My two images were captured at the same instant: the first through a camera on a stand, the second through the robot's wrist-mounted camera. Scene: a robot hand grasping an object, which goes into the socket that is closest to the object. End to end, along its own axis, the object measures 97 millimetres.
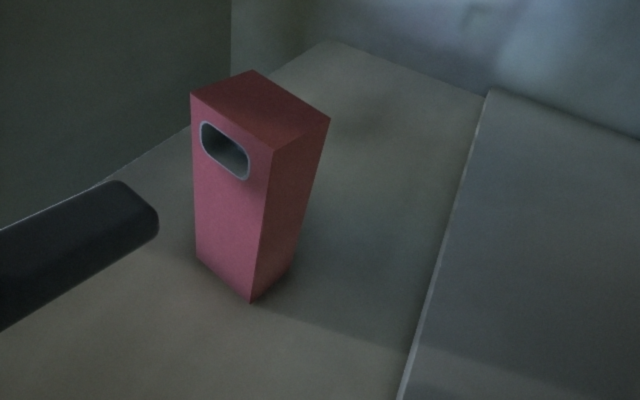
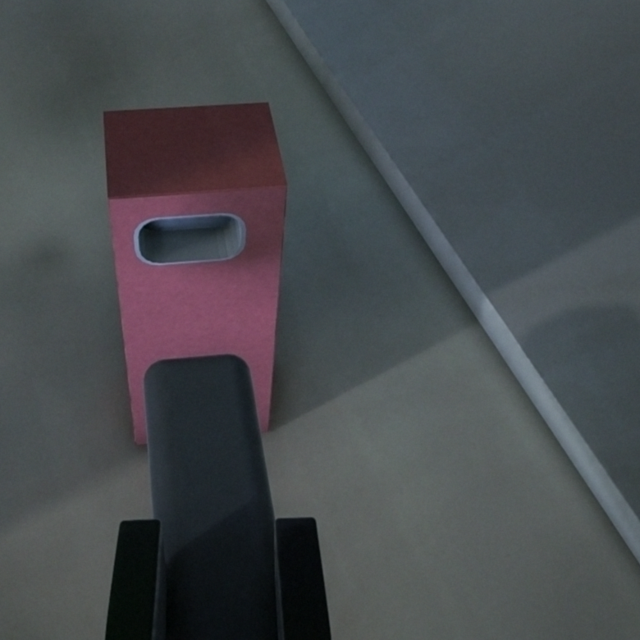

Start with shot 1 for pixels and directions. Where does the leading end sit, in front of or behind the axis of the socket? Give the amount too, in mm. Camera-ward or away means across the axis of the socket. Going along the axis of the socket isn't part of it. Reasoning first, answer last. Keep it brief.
Shot 1: leading end at (142, 203), socket at (223, 150)
Shot 2: leading end at (195, 366), socket at (190, 239)
Let g be the gap along the axis, d the offset away from shot 1's camera, and s the offset downward in shot 1
s ≈ 3.1 mm
In shot 1 it looks 31.7 mm out along the axis: 0.85 g + 0.53 d - 0.01 s = 31.7
In shot 2 it looks -2.5 mm across the axis (right is positive): -0.7 d + 0.72 s = -2.5
Solving: g = 33.1 mm, d = 6.8 mm
Final answer: 6.8 mm behind
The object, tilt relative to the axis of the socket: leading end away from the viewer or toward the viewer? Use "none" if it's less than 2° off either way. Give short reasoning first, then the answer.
Leading end at (142, 203)
30 mm back along its center line: (46, 254)
If it were straight, that would be at (46, 255)
The difference has a component of 0.1 px toward the viewer
At about 0.48 px/mm, that's 0.1 / 0.48 = 0.2 mm
Its tail end leans asin(0.2 / 30) = 0° that way
Final answer: none
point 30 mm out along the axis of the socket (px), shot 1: (153, 187)
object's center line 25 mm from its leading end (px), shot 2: (206, 460)
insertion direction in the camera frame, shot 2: [-0.14, -0.76, 0.64]
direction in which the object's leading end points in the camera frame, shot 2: [-0.14, -0.75, 0.65]
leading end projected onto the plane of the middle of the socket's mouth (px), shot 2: (182, 260)
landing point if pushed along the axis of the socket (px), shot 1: (219, 162)
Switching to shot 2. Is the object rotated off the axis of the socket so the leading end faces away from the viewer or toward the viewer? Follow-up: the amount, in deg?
1° away
